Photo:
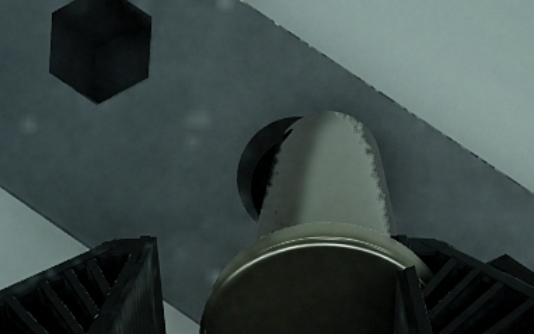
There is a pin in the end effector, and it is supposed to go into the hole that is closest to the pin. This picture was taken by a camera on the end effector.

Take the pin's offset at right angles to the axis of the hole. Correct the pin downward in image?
Yes

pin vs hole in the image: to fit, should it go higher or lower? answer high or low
low

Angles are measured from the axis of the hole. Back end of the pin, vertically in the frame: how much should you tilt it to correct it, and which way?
23.7°, up

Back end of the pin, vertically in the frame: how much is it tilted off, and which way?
23.7°, down

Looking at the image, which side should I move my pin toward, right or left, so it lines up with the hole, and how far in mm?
Left, 5.8 mm

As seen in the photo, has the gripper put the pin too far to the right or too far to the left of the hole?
It has put it too far to the right.
